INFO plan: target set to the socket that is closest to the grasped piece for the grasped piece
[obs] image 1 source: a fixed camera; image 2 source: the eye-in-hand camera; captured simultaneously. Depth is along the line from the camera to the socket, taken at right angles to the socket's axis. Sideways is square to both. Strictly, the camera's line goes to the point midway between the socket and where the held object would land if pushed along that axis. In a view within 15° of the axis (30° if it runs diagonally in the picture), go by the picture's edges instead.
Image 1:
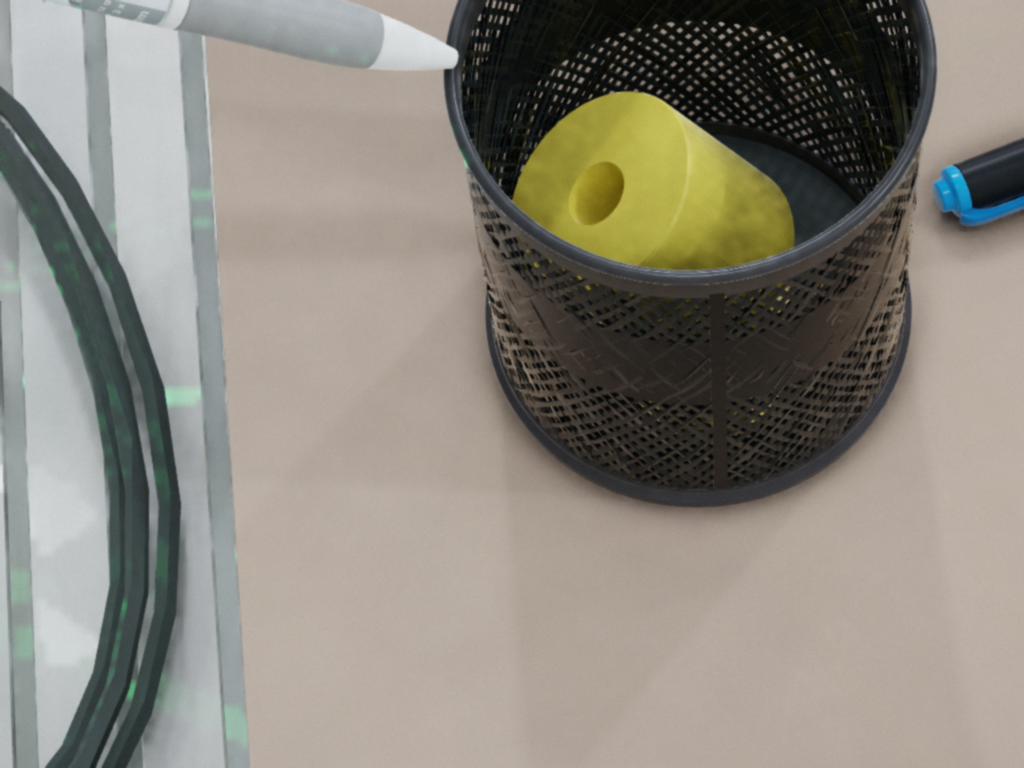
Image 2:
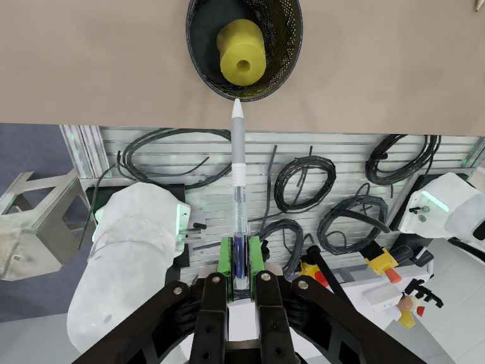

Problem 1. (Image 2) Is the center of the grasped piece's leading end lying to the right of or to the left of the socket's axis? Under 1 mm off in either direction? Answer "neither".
Left

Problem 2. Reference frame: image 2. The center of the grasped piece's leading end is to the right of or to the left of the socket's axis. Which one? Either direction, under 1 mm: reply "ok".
Left

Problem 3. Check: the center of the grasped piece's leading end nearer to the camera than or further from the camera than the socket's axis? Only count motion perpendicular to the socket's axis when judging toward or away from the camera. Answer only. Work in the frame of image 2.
Nearer

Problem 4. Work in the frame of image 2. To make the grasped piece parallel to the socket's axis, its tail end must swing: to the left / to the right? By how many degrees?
1° right

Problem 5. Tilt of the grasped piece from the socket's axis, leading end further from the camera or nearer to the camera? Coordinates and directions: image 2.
Nearer

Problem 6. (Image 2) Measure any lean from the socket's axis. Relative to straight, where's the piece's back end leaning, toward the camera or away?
It's leaning away from the camera.
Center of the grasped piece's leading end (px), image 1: [454, 59]
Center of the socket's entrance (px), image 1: [596, 193]
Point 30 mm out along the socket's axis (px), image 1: [490, 122]
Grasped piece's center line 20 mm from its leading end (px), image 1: [347, 35]
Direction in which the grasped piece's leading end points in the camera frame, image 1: [0.87, 0.15, 0.48]
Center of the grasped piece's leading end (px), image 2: [237, 99]
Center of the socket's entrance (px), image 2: [243, 66]
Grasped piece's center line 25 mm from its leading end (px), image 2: [238, 131]
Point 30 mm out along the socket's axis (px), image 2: [244, 91]
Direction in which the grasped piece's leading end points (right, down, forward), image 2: [-0.02, -1.00, 0.04]
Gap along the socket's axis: 41 mm
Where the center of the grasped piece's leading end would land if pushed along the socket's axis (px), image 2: [236, 64]
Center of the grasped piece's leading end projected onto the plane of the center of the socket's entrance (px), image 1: [600, 158]
